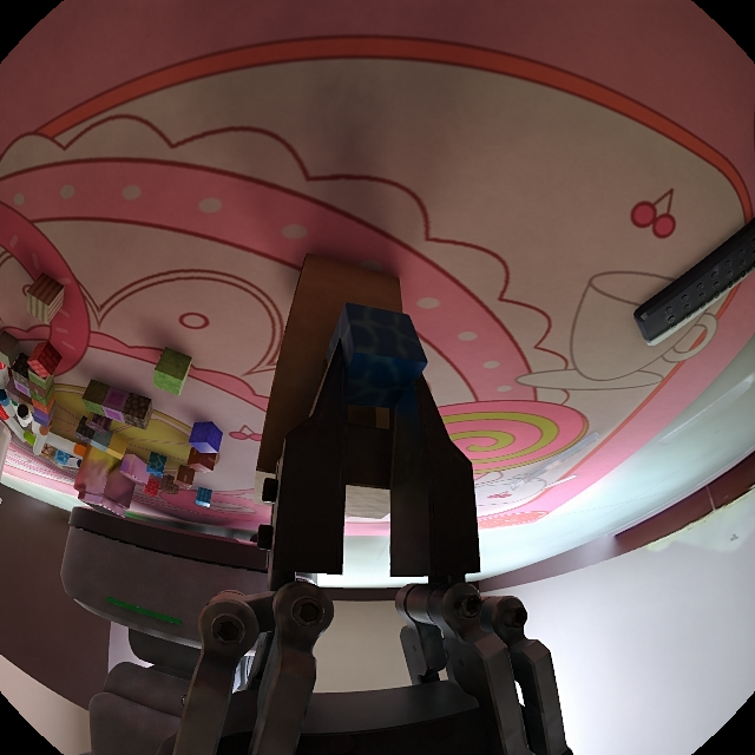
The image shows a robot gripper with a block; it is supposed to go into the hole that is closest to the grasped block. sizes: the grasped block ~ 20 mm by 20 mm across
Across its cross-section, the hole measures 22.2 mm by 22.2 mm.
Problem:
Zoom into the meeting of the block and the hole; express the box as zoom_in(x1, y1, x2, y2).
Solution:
zoom_in(260, 280, 420, 440)
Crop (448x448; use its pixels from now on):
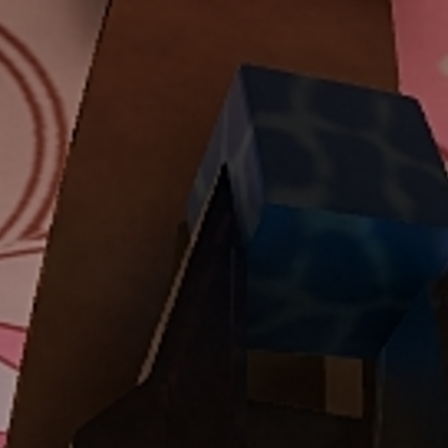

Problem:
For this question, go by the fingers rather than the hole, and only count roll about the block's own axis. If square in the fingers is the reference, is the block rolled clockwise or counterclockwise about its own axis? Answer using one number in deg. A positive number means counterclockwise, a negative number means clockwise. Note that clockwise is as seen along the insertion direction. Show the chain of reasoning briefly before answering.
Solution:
Across its leading end, its midline runs from (191, 271) to (367, 291)
Square in the fingers, that would run from (191, 262) to (369, 300)
So it's rolled about 8° counterclockwise
Answer: 8

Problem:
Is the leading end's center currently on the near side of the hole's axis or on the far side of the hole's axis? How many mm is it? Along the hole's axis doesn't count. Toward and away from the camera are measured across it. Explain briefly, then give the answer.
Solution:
Leading end at (282, 282), hole at (267, 315)
Gap along the axis ≈ 6.1 mm
Pushed straight in, it lands at (265, 314)
Its miss has a component of 0.9 px to the far side
Scale that way ≈ 7.02 px/mm
Offset = 0.9 / 7.02 = 0.1 mm
Answer: 0.1 mm to the far side

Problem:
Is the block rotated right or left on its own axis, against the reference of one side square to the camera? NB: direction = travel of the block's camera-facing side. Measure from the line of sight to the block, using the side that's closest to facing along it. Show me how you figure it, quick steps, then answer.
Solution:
Across its leading end, its midline runs from (191, 271) to (367, 291)
Square to the camera, that would run from (198, 239) to (366, 324)
So it's rolled about 28° right
Answer: right

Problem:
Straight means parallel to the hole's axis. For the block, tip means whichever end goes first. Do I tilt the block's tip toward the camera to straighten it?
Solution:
No.

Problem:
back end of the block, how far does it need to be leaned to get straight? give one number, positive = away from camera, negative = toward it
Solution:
-5°

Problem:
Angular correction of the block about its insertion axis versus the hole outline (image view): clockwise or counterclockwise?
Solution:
clockwise

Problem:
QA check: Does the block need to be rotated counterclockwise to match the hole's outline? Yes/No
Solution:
No
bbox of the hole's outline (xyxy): [160, 219, 363, 418]
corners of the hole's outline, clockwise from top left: (178, 219), (357, 258), (363, 418), (160, 382)
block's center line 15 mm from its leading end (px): (333, 180)
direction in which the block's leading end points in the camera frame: [-0.36, 0.65, 0.67]
